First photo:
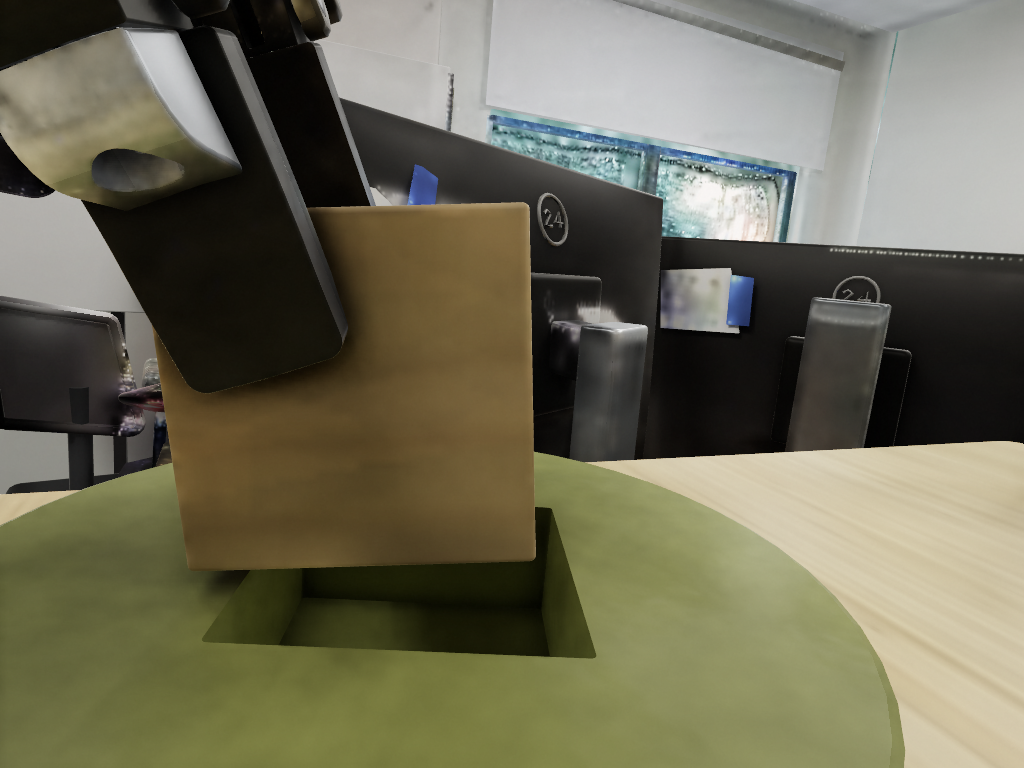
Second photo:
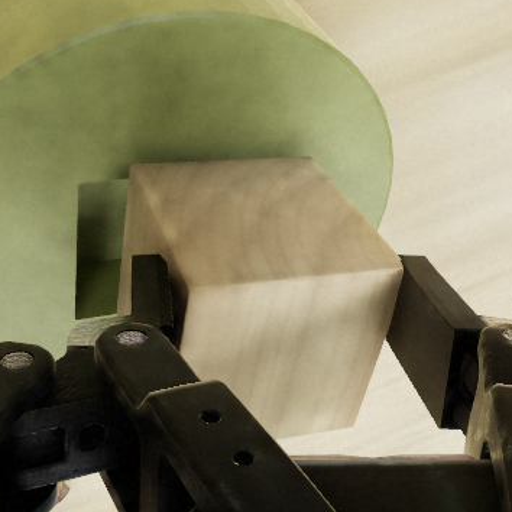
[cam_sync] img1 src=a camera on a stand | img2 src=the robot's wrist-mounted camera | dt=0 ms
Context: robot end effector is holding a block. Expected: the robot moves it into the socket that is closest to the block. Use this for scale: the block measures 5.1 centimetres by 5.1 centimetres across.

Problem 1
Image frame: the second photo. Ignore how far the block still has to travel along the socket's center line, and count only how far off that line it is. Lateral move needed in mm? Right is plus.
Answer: -12.5 mm
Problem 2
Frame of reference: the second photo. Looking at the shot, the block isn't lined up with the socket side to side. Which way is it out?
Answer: Right
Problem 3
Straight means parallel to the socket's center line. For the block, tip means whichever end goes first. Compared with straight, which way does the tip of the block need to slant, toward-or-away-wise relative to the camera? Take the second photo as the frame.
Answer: Toward the camera
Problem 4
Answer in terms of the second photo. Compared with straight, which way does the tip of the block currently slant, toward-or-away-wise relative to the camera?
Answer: Away from the camera
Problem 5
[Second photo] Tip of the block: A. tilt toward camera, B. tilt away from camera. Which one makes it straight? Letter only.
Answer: A
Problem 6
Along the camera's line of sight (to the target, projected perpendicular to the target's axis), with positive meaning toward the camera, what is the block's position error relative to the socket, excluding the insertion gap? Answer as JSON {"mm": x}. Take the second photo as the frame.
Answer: {"mm": 1.4}
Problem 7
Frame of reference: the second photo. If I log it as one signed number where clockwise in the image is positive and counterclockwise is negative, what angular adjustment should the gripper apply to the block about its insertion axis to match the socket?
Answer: -2°
